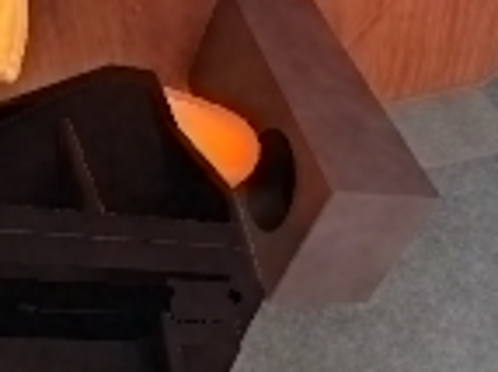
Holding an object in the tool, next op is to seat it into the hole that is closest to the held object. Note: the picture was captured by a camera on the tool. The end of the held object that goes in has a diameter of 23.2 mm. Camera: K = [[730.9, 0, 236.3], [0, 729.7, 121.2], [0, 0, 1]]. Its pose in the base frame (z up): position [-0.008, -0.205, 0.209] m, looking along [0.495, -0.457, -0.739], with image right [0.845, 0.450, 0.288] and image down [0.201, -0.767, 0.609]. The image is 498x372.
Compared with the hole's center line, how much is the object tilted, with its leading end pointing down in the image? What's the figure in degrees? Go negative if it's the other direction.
-3

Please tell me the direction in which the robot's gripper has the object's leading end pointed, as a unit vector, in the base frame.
[0.99, 0.16, -0.06]

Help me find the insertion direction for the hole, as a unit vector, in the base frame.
[0.99, 0.14, 0.00]

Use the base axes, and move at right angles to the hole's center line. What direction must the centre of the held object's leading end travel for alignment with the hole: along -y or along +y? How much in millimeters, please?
3.6 mm -y

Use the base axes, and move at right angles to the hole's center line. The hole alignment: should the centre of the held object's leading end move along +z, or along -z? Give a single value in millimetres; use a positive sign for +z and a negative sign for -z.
+7.7

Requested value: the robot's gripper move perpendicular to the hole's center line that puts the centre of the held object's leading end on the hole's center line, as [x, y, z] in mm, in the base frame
[0.5, -3.6, 7.7]

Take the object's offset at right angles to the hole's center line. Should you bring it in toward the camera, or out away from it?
In toward the camera
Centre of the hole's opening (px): (268,179)
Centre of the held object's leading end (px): (255,150)
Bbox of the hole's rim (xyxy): [245, 127, 295, 232]
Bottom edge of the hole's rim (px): (265,232)
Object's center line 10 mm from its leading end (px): (223,149)
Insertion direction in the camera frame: [0.90, 0.09, 0.42]
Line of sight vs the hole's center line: 62°
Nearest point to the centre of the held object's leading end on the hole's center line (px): (259,179)
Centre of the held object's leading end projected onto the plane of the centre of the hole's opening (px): (264,151)
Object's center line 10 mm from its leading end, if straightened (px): (222,148)
